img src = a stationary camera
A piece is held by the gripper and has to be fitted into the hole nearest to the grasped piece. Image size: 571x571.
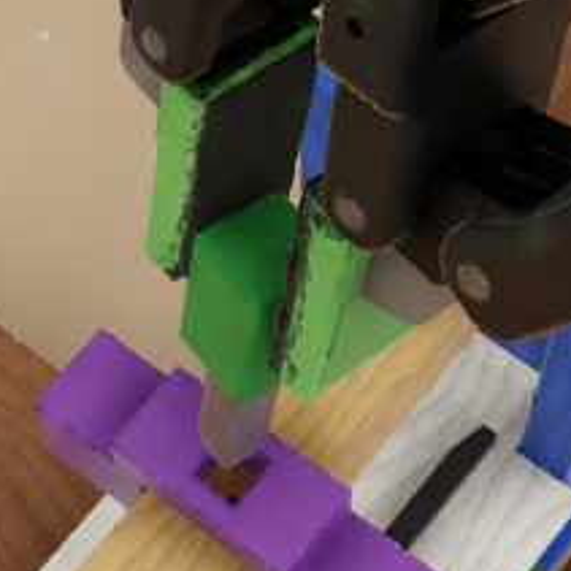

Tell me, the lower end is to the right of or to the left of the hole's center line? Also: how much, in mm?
0 mm

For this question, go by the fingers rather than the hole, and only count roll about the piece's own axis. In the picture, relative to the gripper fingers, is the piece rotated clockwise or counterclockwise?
It's rotated clockwise.

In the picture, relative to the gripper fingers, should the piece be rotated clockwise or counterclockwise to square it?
It should be rotated counterclockwise.

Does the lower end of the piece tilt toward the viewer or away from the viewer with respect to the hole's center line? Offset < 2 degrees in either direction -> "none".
toward

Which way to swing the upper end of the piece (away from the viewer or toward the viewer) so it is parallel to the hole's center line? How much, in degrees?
toward, 10 degrees

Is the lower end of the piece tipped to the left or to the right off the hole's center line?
left

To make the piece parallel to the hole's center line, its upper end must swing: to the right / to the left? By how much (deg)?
left, 10 degrees

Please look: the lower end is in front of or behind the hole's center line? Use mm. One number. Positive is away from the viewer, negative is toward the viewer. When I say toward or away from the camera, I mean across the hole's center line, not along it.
-1

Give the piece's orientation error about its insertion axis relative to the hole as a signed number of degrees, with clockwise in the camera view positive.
16°

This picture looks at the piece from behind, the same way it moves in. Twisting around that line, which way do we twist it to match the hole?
Counterclockwise.
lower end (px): (227,452)
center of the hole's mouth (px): (228,467)
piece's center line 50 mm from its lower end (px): (269,255)
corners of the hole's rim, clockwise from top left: (224,429), (269,462), (233,506), (188,471)
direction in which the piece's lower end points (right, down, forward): [-0.08, 0.59, 0.81]
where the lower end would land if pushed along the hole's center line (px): (229,471)
